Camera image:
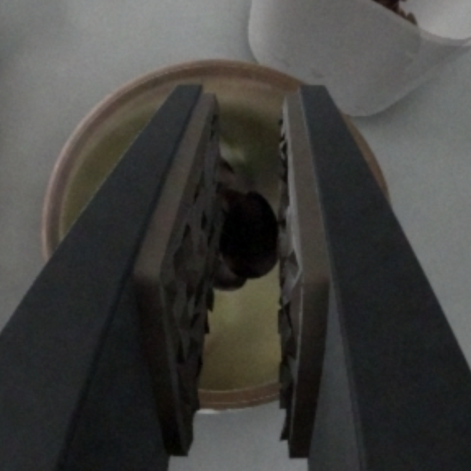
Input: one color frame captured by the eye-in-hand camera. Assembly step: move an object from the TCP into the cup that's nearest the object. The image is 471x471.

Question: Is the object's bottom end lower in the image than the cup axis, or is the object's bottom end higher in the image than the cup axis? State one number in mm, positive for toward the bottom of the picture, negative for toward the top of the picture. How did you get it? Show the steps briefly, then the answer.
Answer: Bottom at x=251, y=235, cup at x=224, y=224
Gap along the axis ≈ 3.6 mm
Pushed straight in, it lands at x=248, y=237
Its miss has a component of 12.2 px toward the bottom of the picture
Scale that way ≈ 5.62 px/mm
Offset = 12.2 / 5.62 = 2.2 mm
=> +2.2
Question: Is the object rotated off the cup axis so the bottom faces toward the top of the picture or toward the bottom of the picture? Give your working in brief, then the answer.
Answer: Bottom at x=251, y=235
10 mm back along its center line: x=253, y=236
If it were straight, that would be at x=261, y=226
The difference has a component of 10.7 px toward the bottom of the picture
At about 6.58 px/mm, that's 10.7 / 6.58 = 1.6 mm
Its top leans asin(1.6 / 10) = 9° that way, so its bottom points toward the top of the picture
=> Up
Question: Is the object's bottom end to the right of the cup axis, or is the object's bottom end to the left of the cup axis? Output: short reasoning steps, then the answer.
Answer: Bottom at x=251, y=235, cup at x=224, y=224
Gap along the axis ≈ 3.6 mm
Pushed straight in, it lands at x=248, y=237
Its miss has a component of 24.0 px to the right
Scale that way ≈ 5.64 px/mm
Offset = 24.0 / 5.64 = 4.3 mm
=> Right
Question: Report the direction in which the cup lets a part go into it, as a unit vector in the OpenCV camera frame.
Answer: [-0.16, 0.23, 0.96]
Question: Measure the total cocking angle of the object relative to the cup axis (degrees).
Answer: 11°
